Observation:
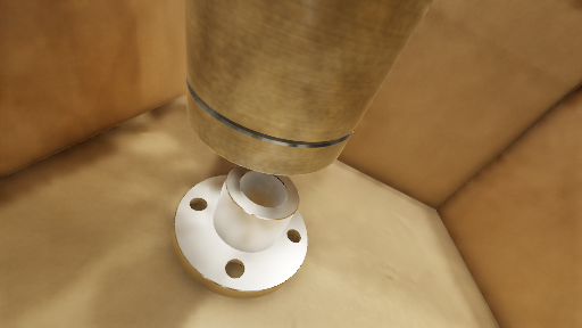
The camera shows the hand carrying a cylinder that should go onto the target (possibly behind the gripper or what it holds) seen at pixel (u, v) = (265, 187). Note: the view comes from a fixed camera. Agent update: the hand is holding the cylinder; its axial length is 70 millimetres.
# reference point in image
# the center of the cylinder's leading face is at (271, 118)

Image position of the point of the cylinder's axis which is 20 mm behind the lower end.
(287, 59)

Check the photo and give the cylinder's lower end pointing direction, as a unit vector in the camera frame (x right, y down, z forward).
[-0.29, 0.68, 0.67]

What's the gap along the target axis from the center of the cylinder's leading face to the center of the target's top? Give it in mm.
23 mm

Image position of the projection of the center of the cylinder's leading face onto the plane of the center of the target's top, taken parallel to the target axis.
(250, 167)

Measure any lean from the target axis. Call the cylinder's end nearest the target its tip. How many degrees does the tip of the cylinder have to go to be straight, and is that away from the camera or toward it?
9°, toward the camera

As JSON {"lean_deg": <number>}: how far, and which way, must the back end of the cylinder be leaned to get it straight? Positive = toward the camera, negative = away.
{"lean_deg": -9}

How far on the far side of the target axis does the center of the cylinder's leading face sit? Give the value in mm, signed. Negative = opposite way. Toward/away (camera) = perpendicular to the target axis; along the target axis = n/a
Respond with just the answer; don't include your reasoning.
7

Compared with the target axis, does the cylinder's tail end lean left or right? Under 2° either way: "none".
Left

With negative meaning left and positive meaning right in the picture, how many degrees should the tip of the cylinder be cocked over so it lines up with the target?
-5°

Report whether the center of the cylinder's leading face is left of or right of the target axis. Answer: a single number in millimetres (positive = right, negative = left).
-8
